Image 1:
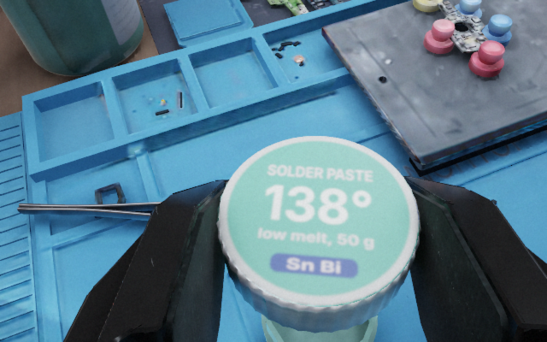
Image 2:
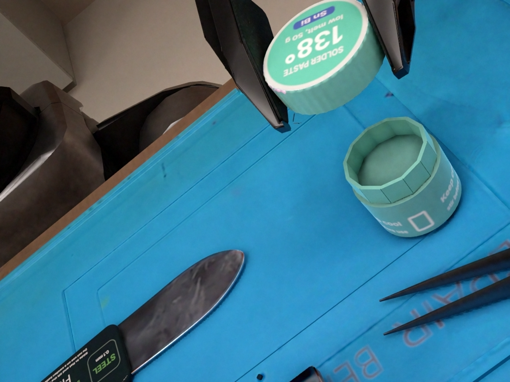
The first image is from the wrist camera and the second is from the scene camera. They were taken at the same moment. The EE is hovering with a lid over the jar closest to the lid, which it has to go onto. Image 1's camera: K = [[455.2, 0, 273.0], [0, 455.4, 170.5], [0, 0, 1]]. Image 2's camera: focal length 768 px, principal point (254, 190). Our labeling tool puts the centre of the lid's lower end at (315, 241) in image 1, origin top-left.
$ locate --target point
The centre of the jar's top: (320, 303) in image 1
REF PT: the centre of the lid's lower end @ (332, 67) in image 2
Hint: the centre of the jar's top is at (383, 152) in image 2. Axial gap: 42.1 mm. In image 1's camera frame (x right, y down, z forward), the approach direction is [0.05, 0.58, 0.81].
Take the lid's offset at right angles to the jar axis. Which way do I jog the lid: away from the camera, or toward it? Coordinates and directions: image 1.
away
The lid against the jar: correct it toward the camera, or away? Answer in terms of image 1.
away
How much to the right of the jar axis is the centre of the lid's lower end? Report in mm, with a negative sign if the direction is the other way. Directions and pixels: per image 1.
-2
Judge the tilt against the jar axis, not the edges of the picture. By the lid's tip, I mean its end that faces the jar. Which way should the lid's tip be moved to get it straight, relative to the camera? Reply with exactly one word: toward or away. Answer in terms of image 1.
away
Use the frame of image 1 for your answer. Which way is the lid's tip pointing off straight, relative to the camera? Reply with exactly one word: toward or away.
toward
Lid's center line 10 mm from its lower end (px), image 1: (317, 215)
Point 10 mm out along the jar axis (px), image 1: (321, 290)
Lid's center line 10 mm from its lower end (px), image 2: (316, 47)
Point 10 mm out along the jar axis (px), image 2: (371, 135)
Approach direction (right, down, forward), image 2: [0.54, 0.56, 0.62]
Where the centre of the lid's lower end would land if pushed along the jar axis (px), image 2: (389, 146)
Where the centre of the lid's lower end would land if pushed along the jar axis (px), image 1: (311, 308)
